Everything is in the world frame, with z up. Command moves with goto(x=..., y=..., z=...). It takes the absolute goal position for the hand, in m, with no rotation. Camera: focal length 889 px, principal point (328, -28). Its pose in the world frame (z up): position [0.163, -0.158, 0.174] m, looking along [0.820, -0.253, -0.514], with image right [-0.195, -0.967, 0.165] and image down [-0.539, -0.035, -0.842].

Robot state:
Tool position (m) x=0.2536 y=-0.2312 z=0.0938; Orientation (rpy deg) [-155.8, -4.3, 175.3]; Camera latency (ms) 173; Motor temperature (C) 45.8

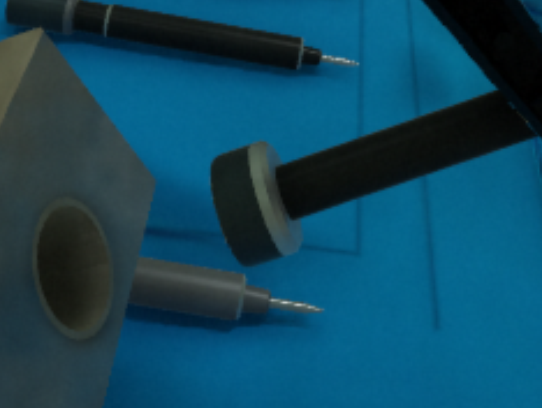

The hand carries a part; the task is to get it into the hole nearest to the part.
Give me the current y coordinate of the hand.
-0.2312 m
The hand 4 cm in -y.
goto(x=0.2536, y=-0.2712, z=0.0938)
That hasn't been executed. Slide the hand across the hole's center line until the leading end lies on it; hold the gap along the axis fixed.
goto(x=0.2494, y=-0.2291, z=0.0954)
